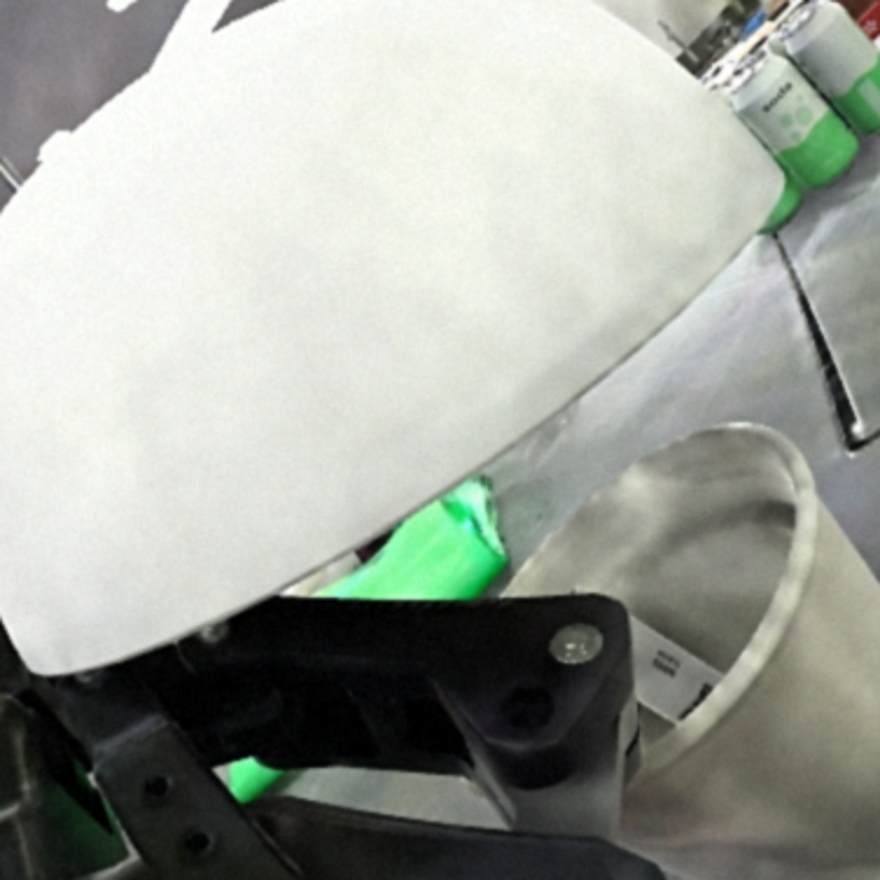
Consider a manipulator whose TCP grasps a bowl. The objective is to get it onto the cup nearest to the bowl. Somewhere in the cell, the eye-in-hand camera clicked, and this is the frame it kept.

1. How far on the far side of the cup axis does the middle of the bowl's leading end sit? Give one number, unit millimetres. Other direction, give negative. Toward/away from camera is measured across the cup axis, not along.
18.4
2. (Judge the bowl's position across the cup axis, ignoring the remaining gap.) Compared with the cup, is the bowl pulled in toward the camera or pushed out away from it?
Pushed out
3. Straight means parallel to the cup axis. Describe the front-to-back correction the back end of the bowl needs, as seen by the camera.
Leaning toward the camera
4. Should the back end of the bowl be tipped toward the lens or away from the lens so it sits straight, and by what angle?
Toward the lens, 2°
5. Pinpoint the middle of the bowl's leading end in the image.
(399, 411)
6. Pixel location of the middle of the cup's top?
(608, 597)
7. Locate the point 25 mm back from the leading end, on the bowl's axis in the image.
(332, 308)
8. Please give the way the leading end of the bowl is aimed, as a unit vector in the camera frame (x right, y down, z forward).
[0.55, 0.83, -0.06]
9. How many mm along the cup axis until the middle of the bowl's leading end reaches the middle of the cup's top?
53.1 mm
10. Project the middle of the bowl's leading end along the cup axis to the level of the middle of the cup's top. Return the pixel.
(578, 570)
